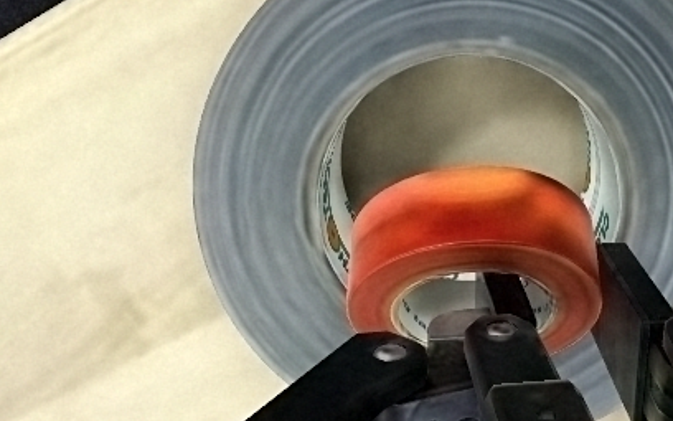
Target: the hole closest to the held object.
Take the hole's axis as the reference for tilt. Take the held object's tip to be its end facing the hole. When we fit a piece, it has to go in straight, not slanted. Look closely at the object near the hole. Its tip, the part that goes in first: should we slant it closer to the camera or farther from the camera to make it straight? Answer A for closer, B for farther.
B
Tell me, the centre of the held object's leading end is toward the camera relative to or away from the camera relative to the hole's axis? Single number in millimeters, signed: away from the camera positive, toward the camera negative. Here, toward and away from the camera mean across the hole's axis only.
1
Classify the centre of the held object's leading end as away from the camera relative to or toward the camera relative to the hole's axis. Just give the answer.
Away
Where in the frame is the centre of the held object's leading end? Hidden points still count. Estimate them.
(471, 241)
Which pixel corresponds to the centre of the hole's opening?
(467, 209)
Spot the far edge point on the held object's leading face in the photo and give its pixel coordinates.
(476, 302)
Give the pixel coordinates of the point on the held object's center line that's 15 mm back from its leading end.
(475, 299)
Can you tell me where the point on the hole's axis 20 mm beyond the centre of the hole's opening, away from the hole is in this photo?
(470, 240)
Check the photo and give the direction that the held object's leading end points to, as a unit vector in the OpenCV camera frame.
[-0.01, -0.78, 0.62]
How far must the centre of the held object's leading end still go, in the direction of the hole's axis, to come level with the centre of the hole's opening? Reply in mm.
18 mm
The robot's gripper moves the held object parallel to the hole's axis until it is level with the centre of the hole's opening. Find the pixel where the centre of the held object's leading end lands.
(469, 212)
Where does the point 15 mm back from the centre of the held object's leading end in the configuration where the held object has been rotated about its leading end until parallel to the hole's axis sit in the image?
(473, 268)
